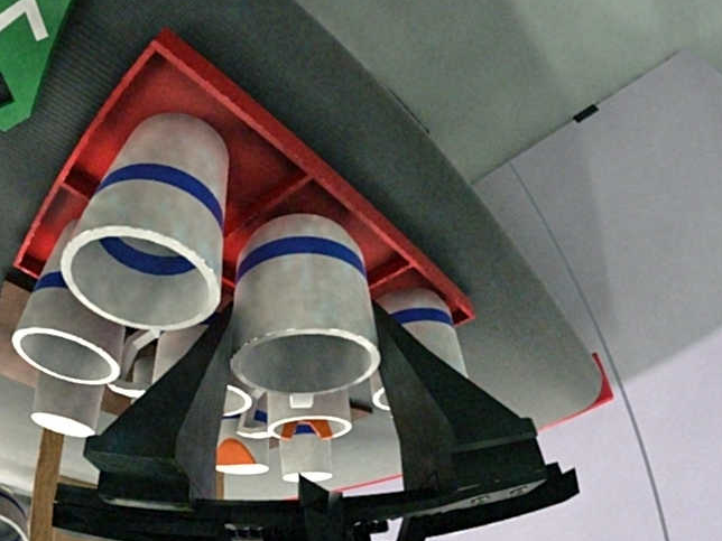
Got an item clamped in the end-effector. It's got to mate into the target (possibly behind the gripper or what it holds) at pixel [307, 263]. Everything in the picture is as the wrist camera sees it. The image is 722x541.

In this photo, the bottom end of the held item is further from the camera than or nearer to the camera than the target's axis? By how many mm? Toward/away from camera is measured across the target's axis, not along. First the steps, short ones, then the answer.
Leading end at (299, 252), target at (307, 263)
Gap along the axis ≈ 4.9 mm
Pushed straight in, it lands at (299, 244)
Its miss has a component of 19.5 px nearer to the camera
Scale that way ≈ 1.38 px/mm
Offset = 19.5 / 1.38 = 14.1 mm
So: Nearer, 14.1 mm
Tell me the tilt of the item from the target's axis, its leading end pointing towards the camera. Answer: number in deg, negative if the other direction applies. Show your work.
If it were straight, the item would be seen about 49° from end-on
It's seen about 48° from end-on
Its rear end leans 49 - 48 = 1° nearer to the camera, so its leading end points further from the camera
So: -1
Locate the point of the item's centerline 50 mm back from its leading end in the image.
(304, 349)
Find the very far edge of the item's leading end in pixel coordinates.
(301, 285)
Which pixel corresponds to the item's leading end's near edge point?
(297, 212)
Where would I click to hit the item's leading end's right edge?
(352, 250)
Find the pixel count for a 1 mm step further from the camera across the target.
1.3
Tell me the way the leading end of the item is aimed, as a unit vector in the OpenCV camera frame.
[-0.10, -0.76, 0.64]
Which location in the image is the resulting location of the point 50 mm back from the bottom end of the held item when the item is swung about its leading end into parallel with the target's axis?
(303, 349)
